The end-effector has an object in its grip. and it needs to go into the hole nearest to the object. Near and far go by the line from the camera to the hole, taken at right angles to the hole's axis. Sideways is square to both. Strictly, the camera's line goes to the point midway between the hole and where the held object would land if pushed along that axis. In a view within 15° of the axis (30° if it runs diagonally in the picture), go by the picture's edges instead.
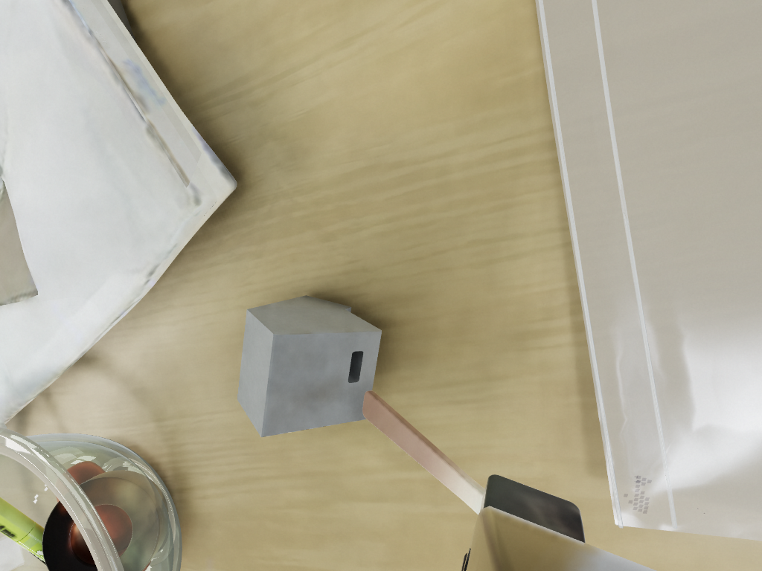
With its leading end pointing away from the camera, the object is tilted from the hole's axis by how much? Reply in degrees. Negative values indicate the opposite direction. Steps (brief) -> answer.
If it were straight, the object would be seen about 43° from end-on
It's seen about 42° from end-on
Its back end leans 43 - 42 = 1° towards the camera, so its leading end points away from the camera
Final answer: 1
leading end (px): (365, 401)
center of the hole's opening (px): (355, 367)
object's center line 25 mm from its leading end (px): (401, 432)
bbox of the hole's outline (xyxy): [347, 350, 363, 383]
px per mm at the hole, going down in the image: 2.4
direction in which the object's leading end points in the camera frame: [-0.54, -0.23, 0.81]
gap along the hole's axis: 14.7 mm
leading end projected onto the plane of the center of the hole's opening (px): (348, 386)
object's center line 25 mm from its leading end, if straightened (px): (402, 432)
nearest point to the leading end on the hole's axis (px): (373, 380)
